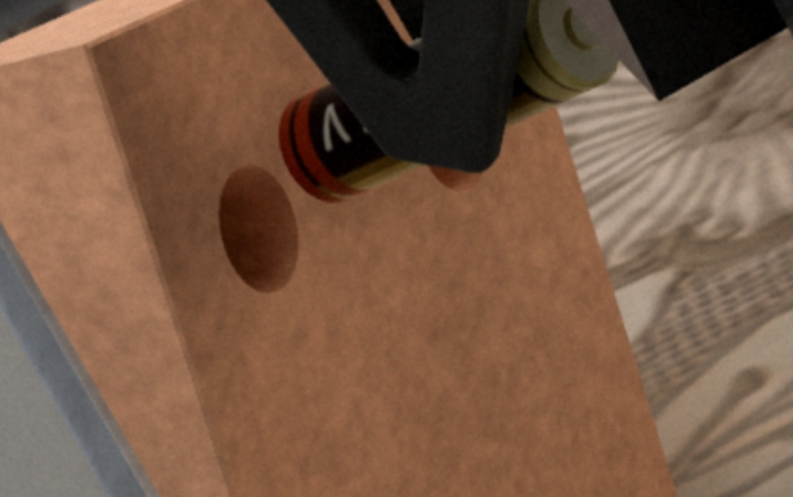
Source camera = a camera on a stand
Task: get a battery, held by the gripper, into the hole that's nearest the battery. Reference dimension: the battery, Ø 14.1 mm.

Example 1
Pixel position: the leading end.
(319,149)
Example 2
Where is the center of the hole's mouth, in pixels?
(259,229)
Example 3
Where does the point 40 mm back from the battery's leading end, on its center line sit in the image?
(531,51)
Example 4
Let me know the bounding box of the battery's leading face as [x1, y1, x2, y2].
[274, 94, 364, 205]
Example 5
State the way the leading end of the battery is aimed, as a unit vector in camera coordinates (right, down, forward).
[-0.65, 0.26, 0.71]
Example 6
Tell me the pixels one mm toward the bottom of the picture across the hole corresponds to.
8.1
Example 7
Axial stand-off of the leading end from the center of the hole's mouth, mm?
11.4 mm
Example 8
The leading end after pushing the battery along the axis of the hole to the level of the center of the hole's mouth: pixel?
(246,166)
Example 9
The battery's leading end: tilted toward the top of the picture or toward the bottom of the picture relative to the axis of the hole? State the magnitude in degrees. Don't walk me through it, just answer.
down, 8°
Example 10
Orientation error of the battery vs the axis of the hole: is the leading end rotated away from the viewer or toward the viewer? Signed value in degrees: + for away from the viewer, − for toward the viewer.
12
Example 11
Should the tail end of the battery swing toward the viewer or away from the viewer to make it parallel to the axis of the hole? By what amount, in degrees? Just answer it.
away, 12°
